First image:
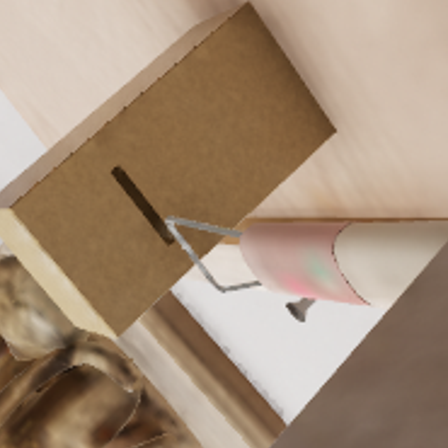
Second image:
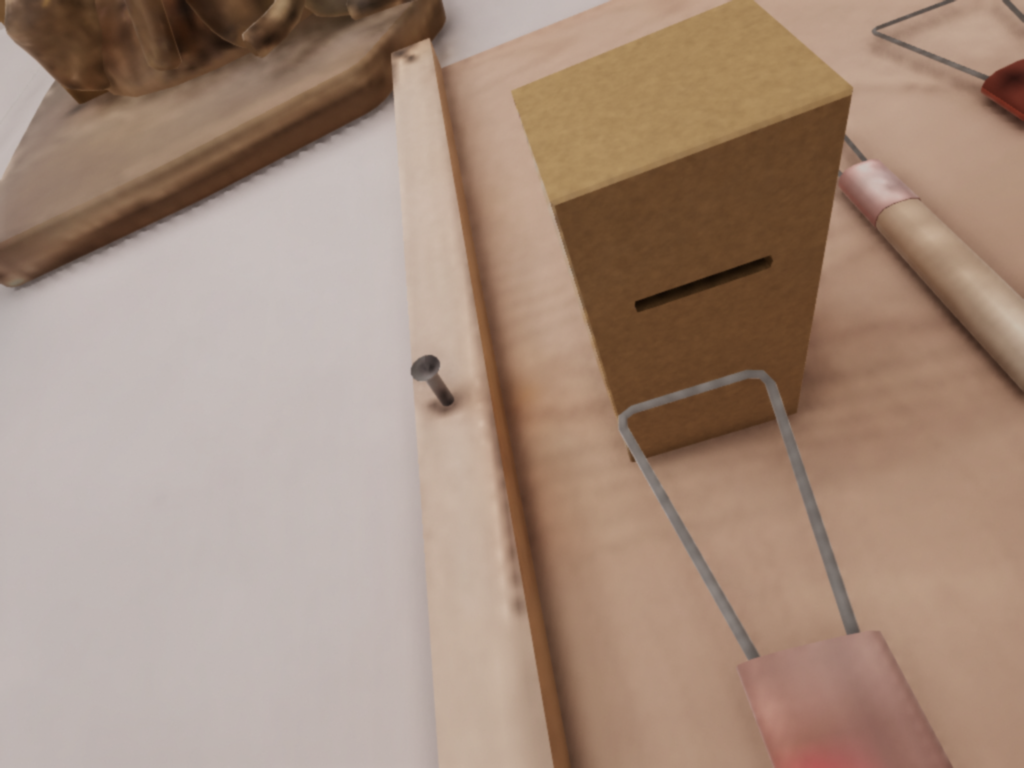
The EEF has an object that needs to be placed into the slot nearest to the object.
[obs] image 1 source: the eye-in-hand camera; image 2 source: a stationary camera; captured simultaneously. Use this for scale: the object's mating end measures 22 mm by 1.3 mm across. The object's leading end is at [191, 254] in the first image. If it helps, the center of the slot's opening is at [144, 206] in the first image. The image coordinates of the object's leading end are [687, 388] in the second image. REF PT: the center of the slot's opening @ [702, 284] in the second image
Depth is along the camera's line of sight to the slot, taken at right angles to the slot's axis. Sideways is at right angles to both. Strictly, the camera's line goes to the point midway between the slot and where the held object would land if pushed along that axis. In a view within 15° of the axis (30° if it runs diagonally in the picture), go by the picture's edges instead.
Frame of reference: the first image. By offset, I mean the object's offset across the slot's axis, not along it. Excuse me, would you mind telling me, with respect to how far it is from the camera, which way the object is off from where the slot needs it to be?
Too far from the camera
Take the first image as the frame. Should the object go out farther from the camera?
No
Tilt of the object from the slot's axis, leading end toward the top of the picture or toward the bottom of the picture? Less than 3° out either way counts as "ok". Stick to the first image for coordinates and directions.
ok
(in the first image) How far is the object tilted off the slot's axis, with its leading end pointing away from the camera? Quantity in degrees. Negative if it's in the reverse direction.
-1
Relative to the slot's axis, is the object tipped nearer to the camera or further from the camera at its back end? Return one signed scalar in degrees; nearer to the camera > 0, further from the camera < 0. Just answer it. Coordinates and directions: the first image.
-1
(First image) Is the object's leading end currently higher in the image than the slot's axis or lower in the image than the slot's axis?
Lower
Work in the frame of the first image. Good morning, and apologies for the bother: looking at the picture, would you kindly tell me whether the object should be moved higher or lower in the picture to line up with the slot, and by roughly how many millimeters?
Higher, by 11.1 mm
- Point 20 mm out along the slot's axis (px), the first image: [176, 204]
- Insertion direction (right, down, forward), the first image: [-0.40, -0.07, 0.91]
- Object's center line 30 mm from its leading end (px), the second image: [783, 602]
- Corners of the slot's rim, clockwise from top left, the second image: [633, 302], [773, 254], [772, 267], [635, 313]
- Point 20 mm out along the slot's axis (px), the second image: [751, 374]
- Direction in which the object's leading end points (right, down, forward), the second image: [-0.17, -0.78, 0.60]
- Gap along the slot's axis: 22.1 mm
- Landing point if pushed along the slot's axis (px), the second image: [640, 283]
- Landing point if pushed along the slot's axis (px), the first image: [153, 251]
